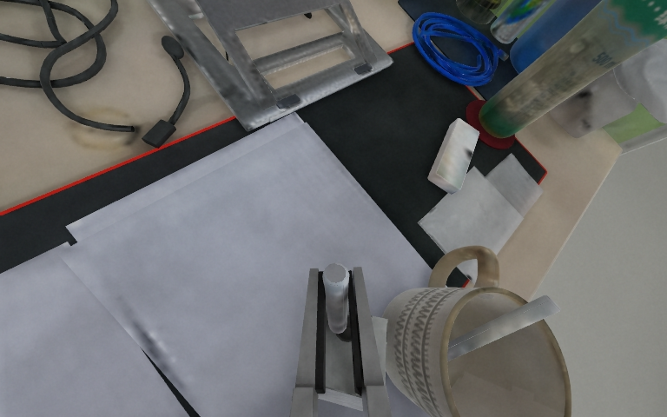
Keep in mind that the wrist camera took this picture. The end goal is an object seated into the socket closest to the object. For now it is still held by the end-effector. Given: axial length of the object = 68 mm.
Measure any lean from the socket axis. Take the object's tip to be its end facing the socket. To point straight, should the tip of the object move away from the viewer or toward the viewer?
toward
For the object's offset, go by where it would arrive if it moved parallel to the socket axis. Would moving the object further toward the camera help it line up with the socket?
Yes
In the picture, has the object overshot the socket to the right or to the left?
It has overshot to the left.
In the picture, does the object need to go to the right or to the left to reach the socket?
It needs to go to the right.
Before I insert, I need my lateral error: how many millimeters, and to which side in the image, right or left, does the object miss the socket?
6.2 mm, left
